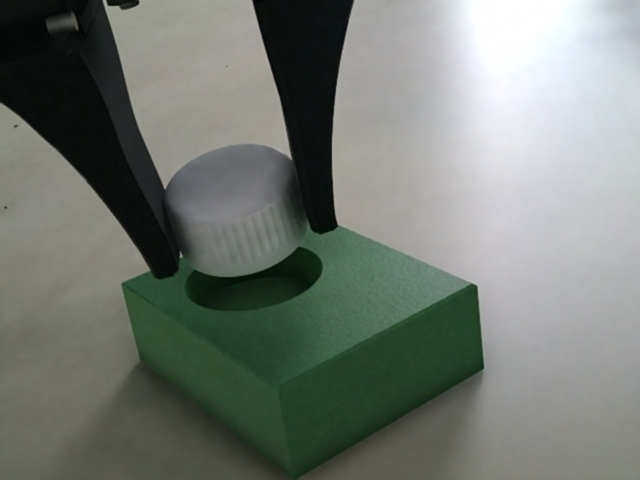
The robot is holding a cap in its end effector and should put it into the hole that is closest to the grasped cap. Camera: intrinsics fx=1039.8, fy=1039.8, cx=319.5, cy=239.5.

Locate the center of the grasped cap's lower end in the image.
[244, 233]
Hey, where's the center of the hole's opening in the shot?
[253, 275]
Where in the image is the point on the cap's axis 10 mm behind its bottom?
[235, 204]
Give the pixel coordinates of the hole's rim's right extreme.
[322, 262]
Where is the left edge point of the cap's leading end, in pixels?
[180, 250]
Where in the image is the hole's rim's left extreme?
[184, 288]
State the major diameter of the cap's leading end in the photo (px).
132 px
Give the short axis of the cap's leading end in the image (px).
79 px
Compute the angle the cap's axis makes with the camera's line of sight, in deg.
53°
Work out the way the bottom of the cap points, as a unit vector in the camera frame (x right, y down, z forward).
[0.19, 0.76, 0.62]
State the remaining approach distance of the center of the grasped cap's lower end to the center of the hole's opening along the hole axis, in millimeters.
9.8 mm
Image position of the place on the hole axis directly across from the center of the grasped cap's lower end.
[247, 243]
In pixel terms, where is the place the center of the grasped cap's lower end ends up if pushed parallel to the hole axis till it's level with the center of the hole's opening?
[250, 265]
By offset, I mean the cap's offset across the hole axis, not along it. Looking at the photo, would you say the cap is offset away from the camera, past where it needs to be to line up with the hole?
Yes
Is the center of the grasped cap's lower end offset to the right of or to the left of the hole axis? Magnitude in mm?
Left, 0.3 mm
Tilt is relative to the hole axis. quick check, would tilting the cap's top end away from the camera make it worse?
no
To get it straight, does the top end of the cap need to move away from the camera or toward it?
Away
